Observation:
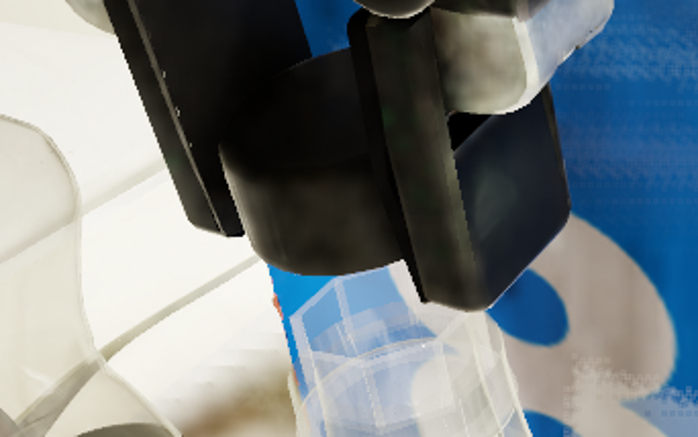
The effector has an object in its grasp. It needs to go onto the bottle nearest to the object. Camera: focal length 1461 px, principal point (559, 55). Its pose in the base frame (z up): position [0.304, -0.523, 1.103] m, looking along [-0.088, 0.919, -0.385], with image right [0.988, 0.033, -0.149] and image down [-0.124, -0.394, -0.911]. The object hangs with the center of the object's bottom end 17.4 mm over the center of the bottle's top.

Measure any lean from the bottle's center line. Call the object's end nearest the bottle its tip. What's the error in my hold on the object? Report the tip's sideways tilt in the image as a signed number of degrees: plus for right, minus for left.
5.1°
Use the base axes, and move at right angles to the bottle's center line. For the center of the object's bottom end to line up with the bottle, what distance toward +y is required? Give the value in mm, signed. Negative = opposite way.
3.1
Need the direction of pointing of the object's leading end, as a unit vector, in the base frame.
[0.06, 0.11, -0.99]
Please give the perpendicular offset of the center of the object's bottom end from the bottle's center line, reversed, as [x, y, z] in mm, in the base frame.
[-2.4, 3.1, 0.0]
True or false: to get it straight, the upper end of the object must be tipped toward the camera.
False
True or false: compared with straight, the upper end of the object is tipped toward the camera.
True
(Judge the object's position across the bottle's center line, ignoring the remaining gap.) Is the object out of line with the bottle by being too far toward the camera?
Yes
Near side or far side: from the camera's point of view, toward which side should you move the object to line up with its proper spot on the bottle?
Far side
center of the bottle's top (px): (384, 308)
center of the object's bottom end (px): (371, 196)
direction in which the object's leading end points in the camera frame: [0.21, 0.85, 0.48]
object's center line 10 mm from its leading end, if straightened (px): (354, 120)
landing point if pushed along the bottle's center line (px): (399, 320)
